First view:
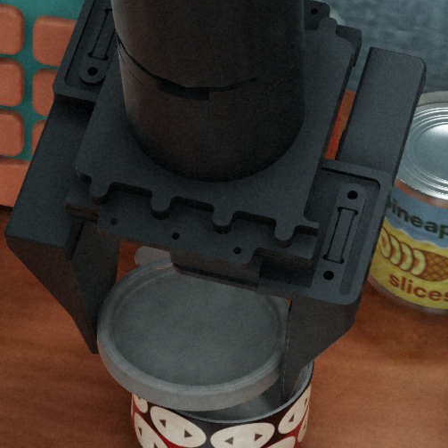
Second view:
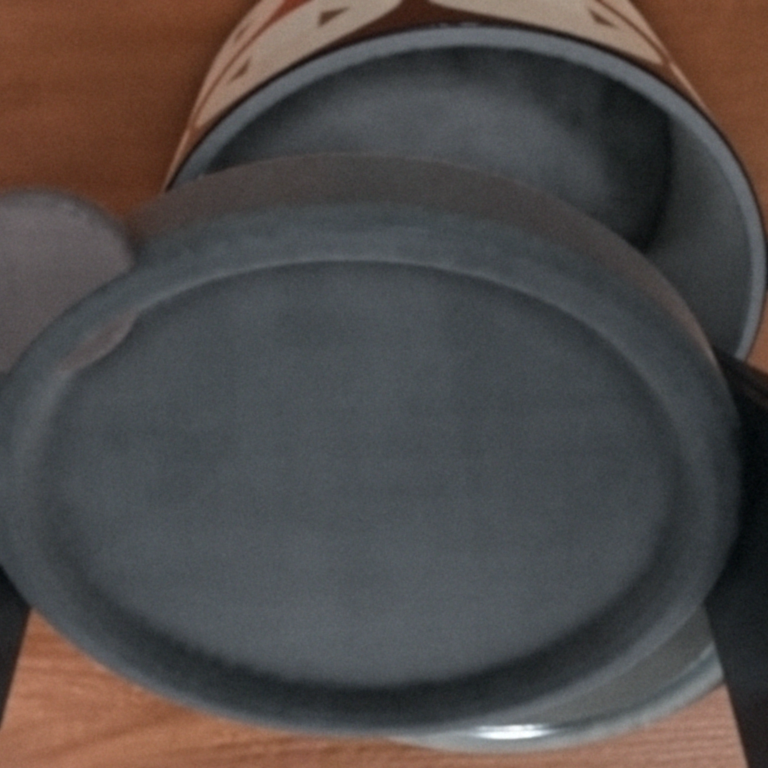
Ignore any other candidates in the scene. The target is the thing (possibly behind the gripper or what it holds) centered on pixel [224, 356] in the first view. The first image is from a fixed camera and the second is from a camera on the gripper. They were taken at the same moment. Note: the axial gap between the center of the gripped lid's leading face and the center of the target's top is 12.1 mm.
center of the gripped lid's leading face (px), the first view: [195, 340]
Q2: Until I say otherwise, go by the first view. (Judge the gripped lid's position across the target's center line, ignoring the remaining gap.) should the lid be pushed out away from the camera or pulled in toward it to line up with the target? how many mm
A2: pushed out away from the camera, 5 mm
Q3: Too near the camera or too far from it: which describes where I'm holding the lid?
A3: Too near the camera.
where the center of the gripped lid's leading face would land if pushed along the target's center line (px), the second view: [364, 391]
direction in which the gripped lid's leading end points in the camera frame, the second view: [0.01, -0.64, 0.77]
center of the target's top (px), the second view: [450, 338]
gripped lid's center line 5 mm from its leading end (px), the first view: [195, 329]
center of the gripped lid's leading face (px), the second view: [362, 473]
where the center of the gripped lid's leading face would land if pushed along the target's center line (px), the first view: [193, 364]
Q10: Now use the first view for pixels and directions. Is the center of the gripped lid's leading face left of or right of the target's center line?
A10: left
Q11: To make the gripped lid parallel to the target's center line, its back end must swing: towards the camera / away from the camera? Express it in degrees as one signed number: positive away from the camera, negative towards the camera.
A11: -1
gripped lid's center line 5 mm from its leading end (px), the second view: [361, 512]
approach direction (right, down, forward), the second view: [-0.01, -0.64, 0.76]
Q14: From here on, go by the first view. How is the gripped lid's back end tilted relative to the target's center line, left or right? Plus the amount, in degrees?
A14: 1 deg left
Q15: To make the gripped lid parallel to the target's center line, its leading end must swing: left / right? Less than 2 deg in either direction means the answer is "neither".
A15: neither
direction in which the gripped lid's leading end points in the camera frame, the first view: [-0.11, 0.74, 0.67]
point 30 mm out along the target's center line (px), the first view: [229, 296]
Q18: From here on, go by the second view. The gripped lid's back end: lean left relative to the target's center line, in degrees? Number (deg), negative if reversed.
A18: 1
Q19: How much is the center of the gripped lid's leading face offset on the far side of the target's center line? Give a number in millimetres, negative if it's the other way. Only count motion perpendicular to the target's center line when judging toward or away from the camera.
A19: 7
